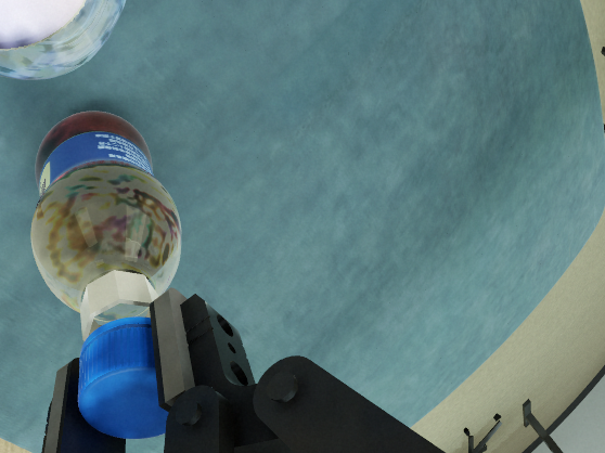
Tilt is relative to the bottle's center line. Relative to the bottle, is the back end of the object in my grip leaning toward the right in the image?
No
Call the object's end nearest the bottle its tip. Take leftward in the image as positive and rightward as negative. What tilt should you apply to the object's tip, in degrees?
6°
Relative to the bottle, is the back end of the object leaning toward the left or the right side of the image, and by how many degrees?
Toward the left side, 6 degrees
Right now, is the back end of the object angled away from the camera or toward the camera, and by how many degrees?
Toward the camera, 2 degrees
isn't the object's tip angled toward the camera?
no
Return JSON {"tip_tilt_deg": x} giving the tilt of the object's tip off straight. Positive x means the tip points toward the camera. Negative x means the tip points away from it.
{"tip_tilt_deg": -2}
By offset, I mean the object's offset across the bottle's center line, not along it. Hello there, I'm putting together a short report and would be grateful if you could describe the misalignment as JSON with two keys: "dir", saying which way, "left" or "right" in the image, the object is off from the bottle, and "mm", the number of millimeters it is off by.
{"dir": "right", "mm": 1.5}
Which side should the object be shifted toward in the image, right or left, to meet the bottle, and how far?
Left, 1.5 mm
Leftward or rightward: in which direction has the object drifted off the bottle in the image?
Rightward
